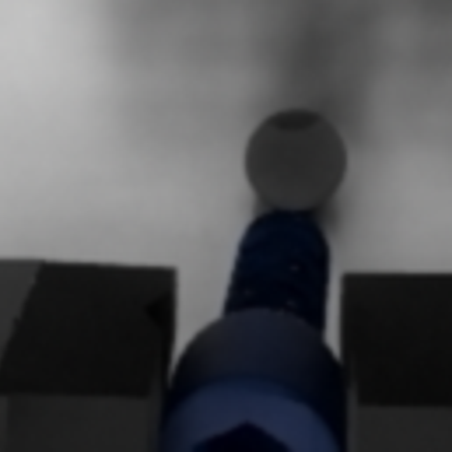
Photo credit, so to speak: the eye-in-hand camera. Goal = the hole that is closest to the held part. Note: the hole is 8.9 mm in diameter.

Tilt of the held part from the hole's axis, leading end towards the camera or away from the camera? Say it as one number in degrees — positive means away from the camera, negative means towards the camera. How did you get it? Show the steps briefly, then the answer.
Leading end at (284, 254)
20 mm back along its center line: (260, 402)
If it were straight, that would be at (290, 434)
The difference has a component of 31.3 px towards the camera
At about 14.13 px/mm, that's 31.3 / 14.13 = 2.2 mm
Its rear end leans asin(2.2 / 20) = 6° that way, so its leading end points away from the camera
Answer: +6
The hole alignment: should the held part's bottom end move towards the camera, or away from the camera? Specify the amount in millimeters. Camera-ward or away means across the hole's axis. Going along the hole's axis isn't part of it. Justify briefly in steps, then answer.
Leading end at (284, 254), hole at (296, 160)
Gap along the axis ≈ 1.4 mm
Pushed straight in, it lands at (284, 245)
Its miss has a component of 83.8 px away from the camera
Scale that way ≈ 10.97 px/mm
Offset = 83.8 / 10.97 = 7.6 mm
Answer: towards, 7.6 mm
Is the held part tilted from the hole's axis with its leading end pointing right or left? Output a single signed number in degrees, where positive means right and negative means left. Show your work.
Leading end at (284, 254)
20 mm back along its center line: (260, 402)
If it were straight, that would be at (290, 434)
The difference has a component of 28.5 px left
At about 14.29 px/mm, that's 28.5 / 14.29 = 2.0 mm
Its rear end leans asin(2.0 / 20) = 6° that way, so its leading end points right
Answer: +6
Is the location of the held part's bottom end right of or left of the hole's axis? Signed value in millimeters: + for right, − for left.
-1.4
